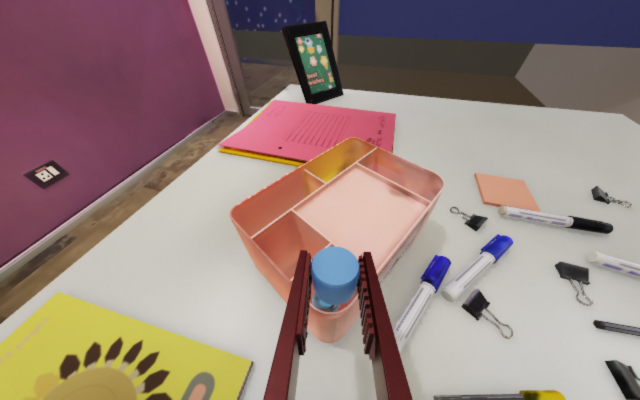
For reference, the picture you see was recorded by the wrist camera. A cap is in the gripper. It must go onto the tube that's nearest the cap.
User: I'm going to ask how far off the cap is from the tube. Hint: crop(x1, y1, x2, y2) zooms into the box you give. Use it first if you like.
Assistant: crop(270, 210, 390, 330)
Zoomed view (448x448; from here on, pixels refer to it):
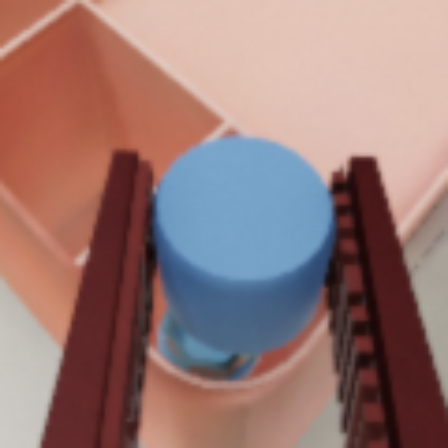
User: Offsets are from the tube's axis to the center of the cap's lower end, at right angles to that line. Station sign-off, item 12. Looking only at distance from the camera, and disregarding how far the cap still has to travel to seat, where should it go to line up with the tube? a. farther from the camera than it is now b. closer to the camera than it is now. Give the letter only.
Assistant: a
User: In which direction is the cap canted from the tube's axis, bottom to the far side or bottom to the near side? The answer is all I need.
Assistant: near side
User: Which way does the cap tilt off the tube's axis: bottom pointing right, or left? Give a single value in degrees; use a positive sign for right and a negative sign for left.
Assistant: +2
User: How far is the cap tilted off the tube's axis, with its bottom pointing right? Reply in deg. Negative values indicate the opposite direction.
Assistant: +2
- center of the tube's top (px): (212, 318)
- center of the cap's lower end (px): (240, 283)
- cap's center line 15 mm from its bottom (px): (242, 226)
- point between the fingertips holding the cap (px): (242, 205)
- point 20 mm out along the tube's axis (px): (213, 283)
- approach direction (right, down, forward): [0.01, 0.68, 0.73]
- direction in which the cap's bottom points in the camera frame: [0.02, 0.82, 0.57]
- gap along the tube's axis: 44.8 mm
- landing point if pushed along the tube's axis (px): (231, 365)
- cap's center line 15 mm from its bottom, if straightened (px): (244, 246)
